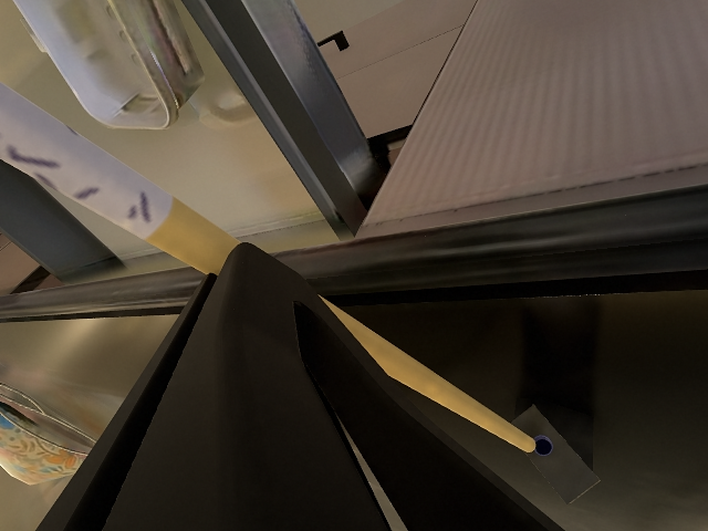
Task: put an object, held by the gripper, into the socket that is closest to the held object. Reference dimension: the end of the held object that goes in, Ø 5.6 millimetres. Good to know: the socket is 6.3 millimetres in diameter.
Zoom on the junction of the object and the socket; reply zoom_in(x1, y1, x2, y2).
zoom_in(490, 380, 610, 500)
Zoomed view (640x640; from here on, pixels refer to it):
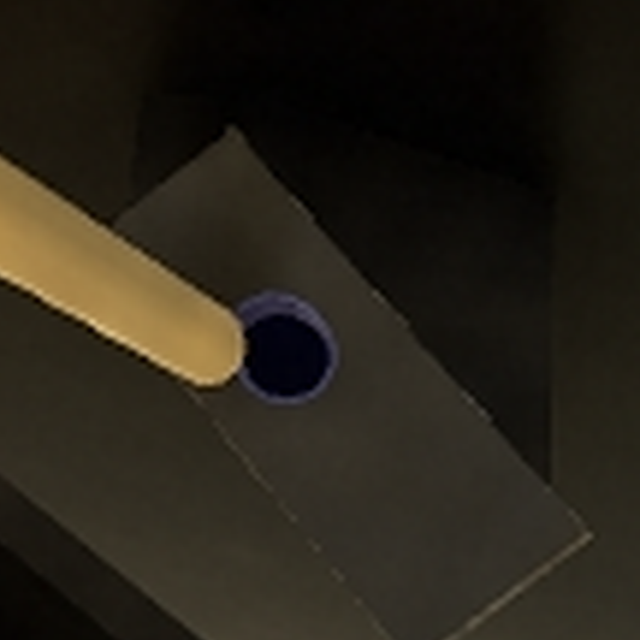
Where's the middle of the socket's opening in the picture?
[280, 347]
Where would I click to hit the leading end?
[210, 346]
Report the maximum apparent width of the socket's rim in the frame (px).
108 px
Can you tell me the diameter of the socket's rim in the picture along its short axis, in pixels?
91 px
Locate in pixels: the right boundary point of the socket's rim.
[330, 346]
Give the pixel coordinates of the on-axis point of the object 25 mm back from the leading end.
[56, 252]
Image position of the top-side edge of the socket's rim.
[271, 297]
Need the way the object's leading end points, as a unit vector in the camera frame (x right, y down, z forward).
[0.62, 0.48, 0.61]
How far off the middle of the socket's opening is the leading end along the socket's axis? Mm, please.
Unclear from nearly end-on: about 0 to 8 mm. A side view would help.
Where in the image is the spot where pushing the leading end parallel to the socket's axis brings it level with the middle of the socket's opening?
[213, 348]
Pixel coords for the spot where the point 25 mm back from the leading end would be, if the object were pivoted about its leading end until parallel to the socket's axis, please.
[189, 327]
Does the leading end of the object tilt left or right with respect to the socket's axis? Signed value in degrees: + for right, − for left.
16
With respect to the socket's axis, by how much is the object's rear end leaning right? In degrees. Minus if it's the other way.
-16
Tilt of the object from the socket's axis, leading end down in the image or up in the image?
down
